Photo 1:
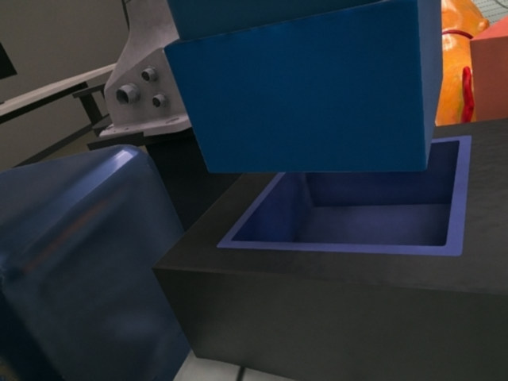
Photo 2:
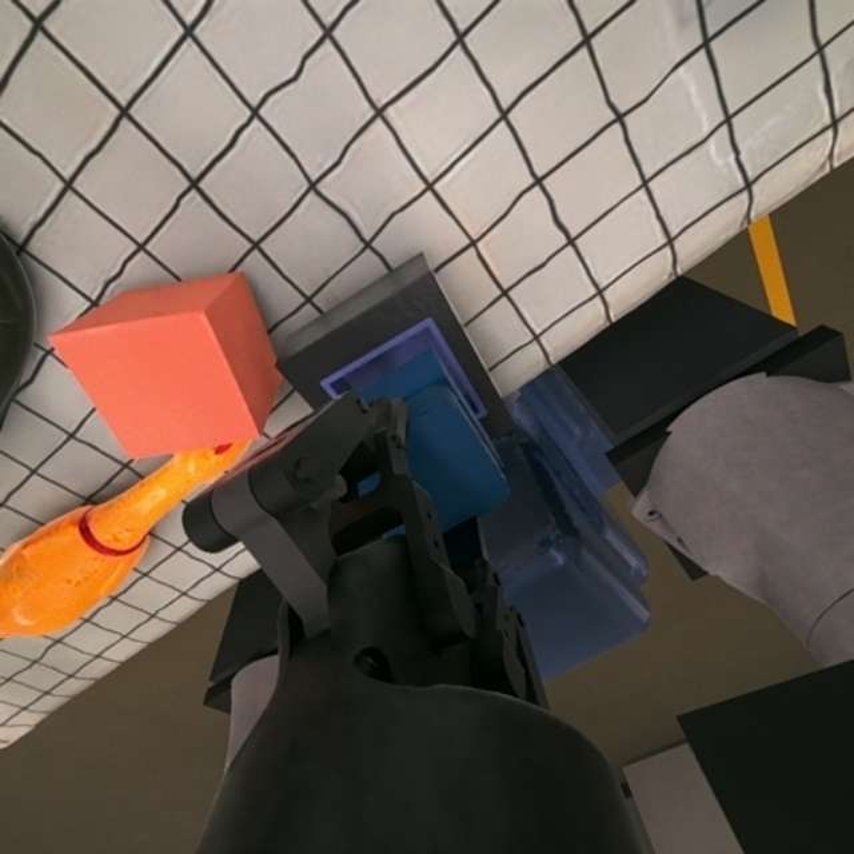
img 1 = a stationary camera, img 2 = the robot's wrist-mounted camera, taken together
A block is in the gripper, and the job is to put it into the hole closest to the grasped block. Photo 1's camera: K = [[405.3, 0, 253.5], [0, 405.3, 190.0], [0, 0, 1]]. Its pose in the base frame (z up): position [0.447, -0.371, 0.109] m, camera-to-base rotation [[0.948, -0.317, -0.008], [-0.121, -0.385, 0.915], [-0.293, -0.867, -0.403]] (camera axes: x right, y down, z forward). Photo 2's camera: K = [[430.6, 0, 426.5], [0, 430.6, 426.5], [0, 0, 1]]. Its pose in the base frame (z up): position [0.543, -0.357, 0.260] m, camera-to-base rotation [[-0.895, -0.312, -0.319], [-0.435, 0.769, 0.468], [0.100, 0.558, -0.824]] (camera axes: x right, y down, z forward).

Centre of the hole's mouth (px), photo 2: (407, 398)
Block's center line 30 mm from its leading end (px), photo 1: (315, 26)

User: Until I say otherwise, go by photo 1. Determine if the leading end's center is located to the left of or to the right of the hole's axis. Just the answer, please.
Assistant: Left

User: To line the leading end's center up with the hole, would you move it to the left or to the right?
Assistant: Right
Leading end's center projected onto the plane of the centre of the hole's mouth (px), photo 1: (347, 188)
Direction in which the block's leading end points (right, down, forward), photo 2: [-0.13, -0.46, 0.88]
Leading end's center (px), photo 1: (332, 122)
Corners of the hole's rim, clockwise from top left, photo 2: (328, 384), (428, 325), (480, 412), (390, 459)
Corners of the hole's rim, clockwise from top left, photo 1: (299, 155), (460, 140), (445, 246), (229, 240)
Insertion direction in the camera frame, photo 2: [-0.10, -0.56, 0.82]
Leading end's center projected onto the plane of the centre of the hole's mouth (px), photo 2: (409, 399)
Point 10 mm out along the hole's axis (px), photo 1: (345, 162)

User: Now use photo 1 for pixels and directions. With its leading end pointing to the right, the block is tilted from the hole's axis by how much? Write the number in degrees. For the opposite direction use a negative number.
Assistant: -3

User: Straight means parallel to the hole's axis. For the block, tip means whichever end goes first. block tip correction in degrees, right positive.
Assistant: 3
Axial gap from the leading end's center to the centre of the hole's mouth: 2.5 cm

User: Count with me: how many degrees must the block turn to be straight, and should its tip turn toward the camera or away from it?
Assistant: 6 degrees, toward the camera.

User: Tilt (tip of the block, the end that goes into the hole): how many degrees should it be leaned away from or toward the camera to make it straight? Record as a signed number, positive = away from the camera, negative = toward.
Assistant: -6°
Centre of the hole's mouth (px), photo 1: (350, 187)
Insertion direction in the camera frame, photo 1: [0.29, 0.87, 0.40]
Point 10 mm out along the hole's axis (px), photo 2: (408, 407)
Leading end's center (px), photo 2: (412, 422)

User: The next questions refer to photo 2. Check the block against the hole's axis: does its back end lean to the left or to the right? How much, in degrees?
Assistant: Right, 2°

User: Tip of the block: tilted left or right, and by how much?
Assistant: Left by 2°
